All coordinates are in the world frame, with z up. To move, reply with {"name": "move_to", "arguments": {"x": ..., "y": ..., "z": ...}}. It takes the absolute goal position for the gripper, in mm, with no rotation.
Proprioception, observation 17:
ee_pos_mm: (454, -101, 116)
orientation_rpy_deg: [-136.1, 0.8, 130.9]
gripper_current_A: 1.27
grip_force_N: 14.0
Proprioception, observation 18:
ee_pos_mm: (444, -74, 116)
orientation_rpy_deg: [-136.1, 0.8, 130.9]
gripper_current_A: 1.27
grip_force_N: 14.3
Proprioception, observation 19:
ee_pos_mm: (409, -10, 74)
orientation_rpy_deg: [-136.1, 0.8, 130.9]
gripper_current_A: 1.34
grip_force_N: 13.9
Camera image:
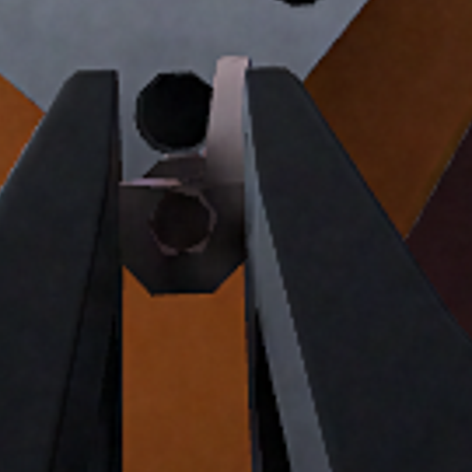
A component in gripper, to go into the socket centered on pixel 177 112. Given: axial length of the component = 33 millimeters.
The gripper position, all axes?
(409, -10, 74)
